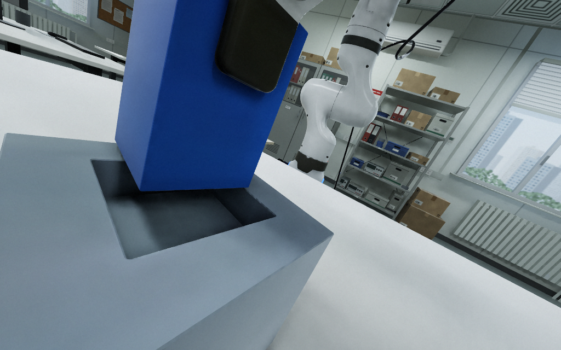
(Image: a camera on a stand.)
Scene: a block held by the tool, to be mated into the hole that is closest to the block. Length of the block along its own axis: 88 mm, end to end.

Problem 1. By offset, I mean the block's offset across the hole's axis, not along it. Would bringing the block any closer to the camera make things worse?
No
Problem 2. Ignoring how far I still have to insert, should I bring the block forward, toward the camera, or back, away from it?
I should bring it forward.
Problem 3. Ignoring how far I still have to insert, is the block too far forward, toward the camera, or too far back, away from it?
It's too far back.
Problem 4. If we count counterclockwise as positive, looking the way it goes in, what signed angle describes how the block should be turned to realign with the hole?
2.0°
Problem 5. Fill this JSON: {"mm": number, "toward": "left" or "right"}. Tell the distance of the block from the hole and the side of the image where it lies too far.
{"mm": 4.7, "toward": "left"}
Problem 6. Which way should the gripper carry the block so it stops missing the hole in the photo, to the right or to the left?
It should carry it to the right.
